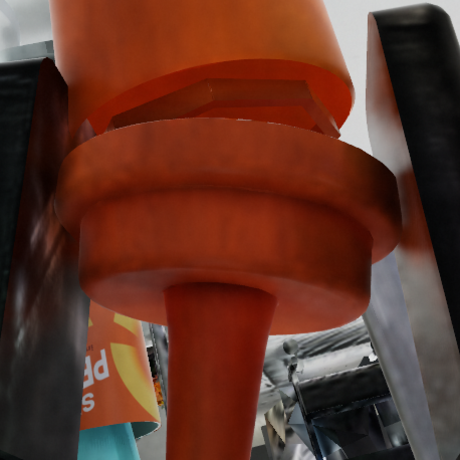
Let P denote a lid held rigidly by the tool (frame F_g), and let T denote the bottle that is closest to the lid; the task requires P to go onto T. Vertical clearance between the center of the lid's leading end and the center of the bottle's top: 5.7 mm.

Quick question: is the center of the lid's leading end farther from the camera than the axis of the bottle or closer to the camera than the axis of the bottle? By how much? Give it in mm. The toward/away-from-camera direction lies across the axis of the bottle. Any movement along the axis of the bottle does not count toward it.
Closer, 6.0 mm
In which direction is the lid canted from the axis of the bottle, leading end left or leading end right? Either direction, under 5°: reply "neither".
Right
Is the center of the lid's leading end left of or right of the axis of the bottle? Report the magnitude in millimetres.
0.0 mm
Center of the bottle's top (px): [217, 166]
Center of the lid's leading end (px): [224, 189]
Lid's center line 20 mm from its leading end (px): [222, 395]
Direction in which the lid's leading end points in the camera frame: [0.07, -0.84, 0.53]
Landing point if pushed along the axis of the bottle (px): [210, 143]
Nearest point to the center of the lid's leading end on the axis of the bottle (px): [230, 210]
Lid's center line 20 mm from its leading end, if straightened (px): [283, 389]
